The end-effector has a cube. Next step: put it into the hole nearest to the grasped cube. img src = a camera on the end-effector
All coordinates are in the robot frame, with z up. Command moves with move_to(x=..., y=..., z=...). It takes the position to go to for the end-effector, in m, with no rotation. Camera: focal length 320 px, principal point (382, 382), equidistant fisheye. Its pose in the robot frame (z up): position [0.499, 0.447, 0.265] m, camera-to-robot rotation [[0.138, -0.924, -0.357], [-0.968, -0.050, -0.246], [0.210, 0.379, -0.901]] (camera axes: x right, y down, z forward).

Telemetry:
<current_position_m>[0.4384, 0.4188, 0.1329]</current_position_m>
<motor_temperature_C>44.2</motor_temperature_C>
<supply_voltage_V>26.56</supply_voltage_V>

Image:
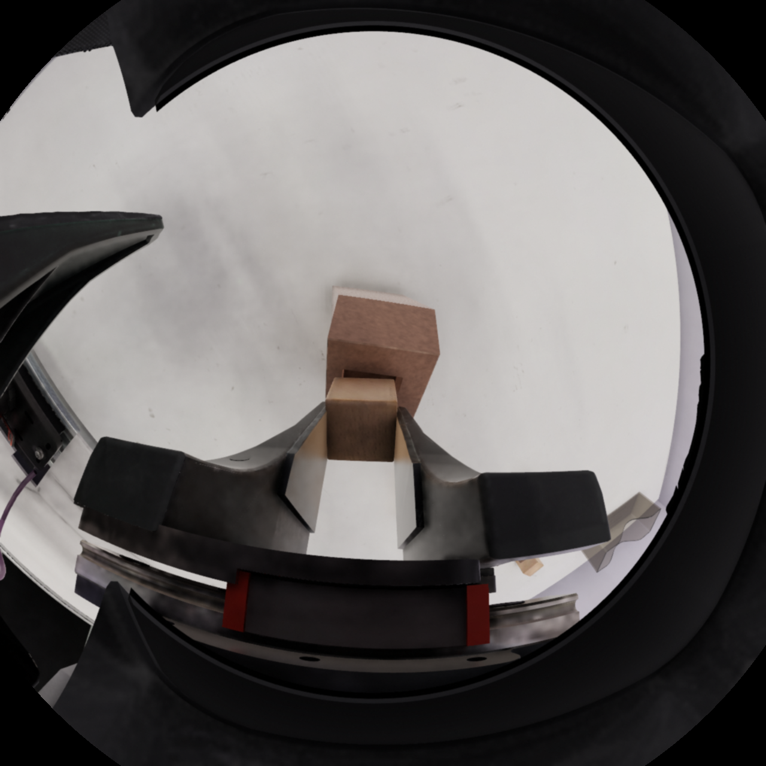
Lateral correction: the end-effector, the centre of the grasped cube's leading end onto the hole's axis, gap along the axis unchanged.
move_to(x=0.4339, y=0.4159, z=0.1309)
